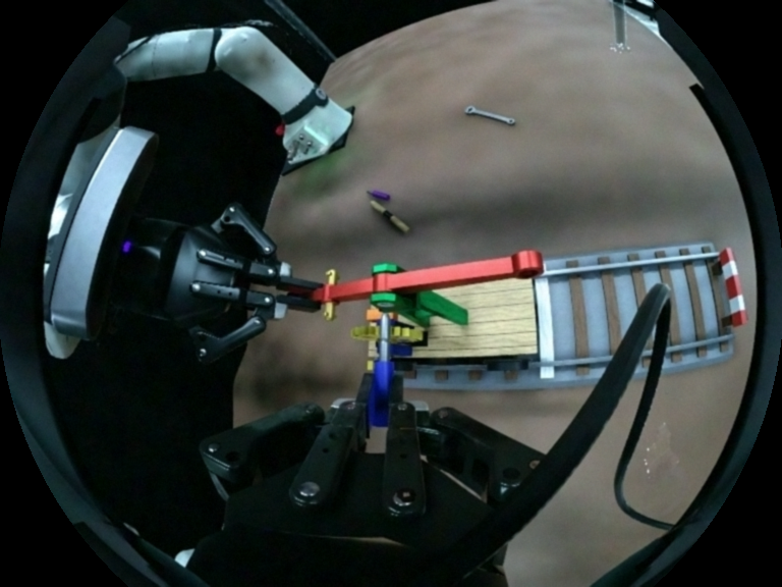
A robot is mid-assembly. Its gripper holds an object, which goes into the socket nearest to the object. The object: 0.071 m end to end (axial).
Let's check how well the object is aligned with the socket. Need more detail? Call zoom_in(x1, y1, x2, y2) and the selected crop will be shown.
zoom_in(320, 270, 430, 380)
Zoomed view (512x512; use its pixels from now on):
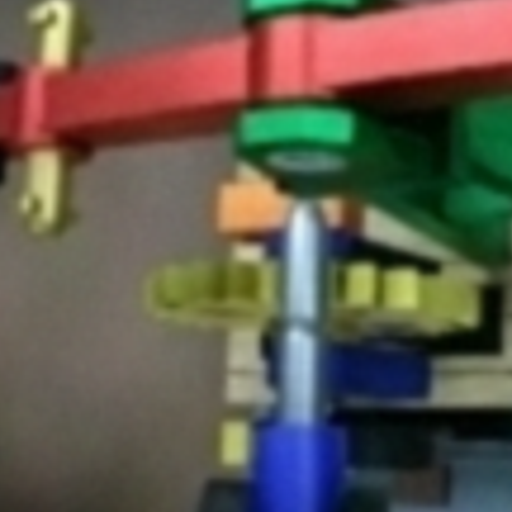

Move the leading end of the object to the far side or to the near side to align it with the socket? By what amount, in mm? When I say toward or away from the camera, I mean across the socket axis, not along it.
Hard to tell from this view: somewhere between 3 mm to the far side and 16 mm to the far side. I'd look again from closer, or from another side.
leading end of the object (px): (306, 204)
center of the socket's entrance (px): (307, 161)
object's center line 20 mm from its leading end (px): (303, 346)
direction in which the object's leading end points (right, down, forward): [0.02, -0.94, 0.35]
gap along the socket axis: 8 mm
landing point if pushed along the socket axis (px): (309, 147)
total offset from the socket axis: 9 mm
